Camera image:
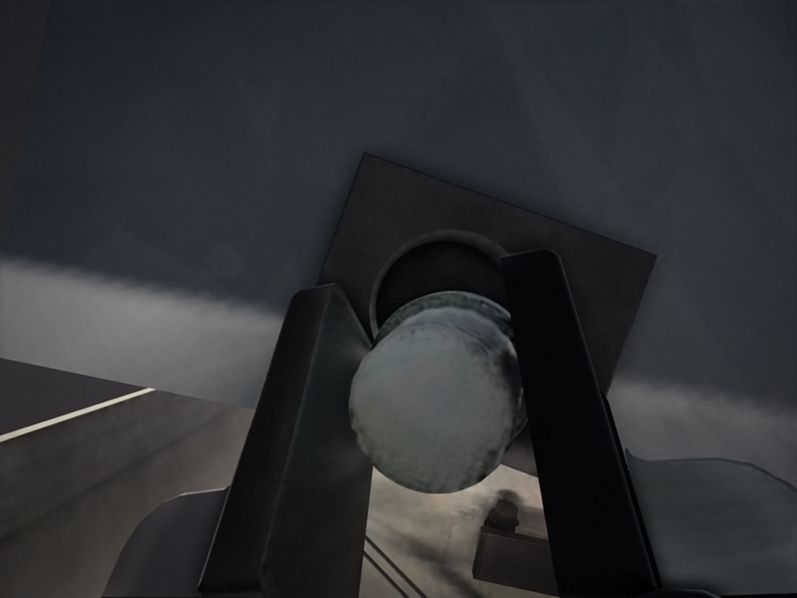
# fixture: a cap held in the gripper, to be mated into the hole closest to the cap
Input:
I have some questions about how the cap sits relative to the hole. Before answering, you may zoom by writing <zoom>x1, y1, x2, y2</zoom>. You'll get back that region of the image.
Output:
<zoom>160, 168, 590, 598</zoom>
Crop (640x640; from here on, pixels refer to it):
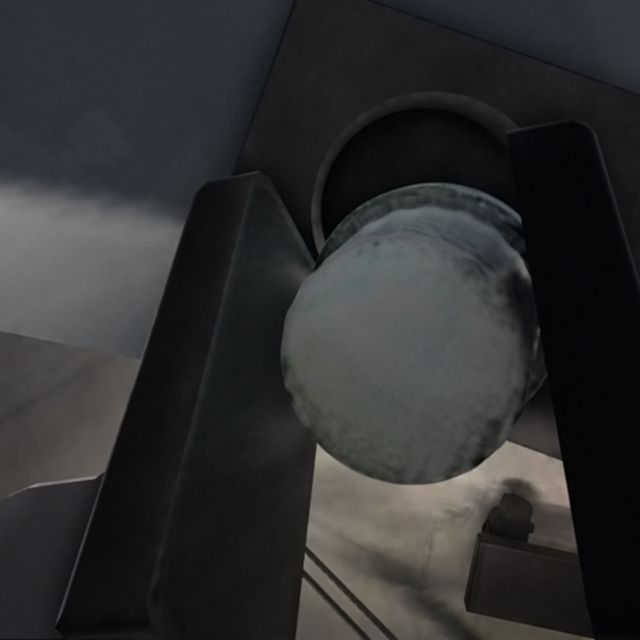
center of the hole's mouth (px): (432, 212)
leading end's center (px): (437, 299)
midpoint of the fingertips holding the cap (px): (407, 226)
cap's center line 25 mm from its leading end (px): (398, 365)
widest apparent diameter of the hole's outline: 244 px
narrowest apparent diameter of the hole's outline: 241 px
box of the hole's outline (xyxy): [312, 92, 553, 333]
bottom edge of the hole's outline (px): (432, 334)
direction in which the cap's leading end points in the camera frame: [0.23, -0.06, 0.97]
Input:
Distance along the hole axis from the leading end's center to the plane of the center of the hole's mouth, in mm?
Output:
Hard to tell when looking along the axis: probably 0 to 10 mm. A look from the side would settle it.
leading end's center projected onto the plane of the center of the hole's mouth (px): (433, 293)
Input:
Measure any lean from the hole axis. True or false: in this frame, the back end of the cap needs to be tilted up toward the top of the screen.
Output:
True
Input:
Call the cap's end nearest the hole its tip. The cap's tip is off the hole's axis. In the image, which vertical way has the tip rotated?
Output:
Up
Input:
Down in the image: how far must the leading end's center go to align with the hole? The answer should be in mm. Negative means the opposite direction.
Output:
-9
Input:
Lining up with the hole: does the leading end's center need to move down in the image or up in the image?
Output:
up
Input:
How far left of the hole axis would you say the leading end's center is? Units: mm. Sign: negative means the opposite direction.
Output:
0
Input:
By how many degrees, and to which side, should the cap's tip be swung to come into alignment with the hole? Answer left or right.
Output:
12 degrees, left
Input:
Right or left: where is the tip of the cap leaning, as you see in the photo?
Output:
right
